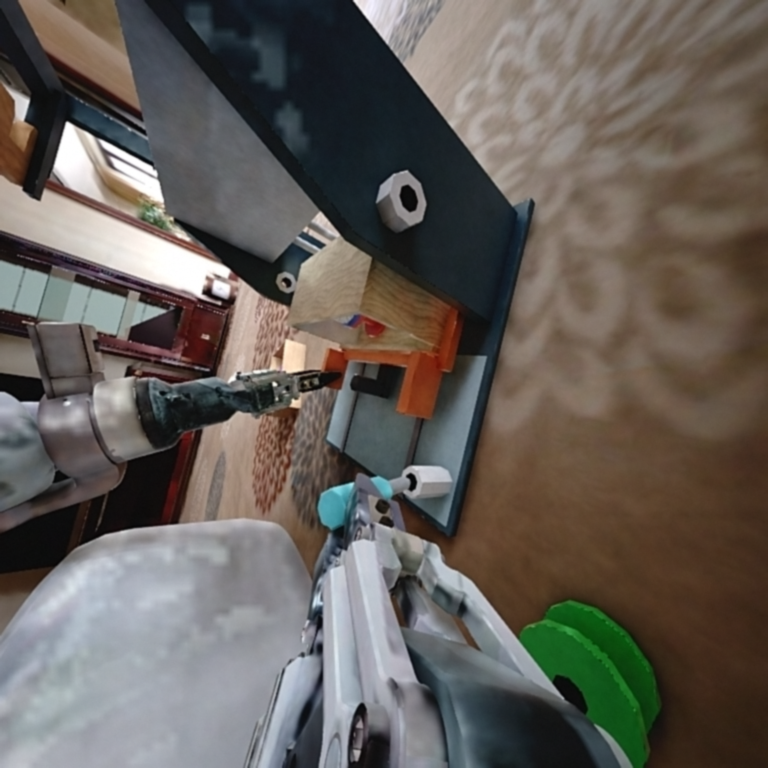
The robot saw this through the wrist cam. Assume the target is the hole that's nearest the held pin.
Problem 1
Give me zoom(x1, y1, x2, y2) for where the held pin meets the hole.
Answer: zoom(340, 420, 440, 520)
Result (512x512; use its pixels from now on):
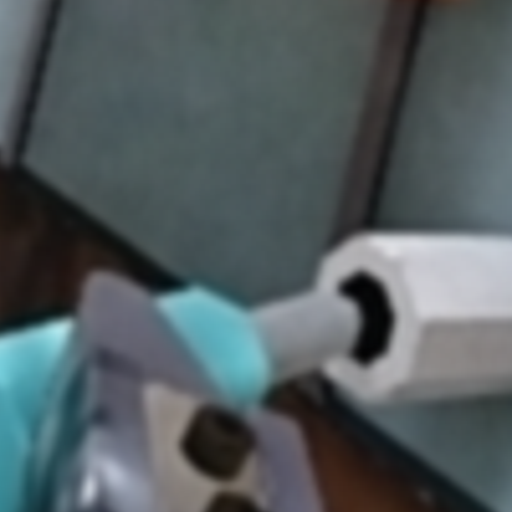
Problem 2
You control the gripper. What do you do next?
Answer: Swing the held pin's tail end 7 degrees up in the image and 21 degrees away from the camera, pivoting on its leading end. Shift the held pin 1.7 mm away from the camera. Then push it straight in.
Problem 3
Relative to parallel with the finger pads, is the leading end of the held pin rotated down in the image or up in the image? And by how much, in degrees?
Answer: 2 degrees down
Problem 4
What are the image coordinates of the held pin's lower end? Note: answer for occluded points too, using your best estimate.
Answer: [345, 318]
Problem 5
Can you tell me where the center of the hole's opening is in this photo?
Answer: [362, 317]
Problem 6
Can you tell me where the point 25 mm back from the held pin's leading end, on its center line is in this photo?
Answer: [265, 347]
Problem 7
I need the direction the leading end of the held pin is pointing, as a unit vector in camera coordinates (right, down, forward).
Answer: [0.50, 0.18, 0.85]
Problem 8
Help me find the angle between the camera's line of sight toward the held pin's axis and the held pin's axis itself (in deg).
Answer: 26
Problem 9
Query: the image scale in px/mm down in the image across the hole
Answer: 7.1
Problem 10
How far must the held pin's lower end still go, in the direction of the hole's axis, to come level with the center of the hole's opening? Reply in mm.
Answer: 5.2 mm
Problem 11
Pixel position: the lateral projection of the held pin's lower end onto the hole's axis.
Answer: [337, 318]
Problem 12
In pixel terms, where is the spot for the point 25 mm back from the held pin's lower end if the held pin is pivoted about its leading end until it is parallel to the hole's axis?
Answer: [212, 322]
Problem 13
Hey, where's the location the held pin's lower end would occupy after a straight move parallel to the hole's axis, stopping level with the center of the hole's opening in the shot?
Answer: [370, 318]
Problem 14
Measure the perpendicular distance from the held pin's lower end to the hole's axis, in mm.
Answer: 1.7
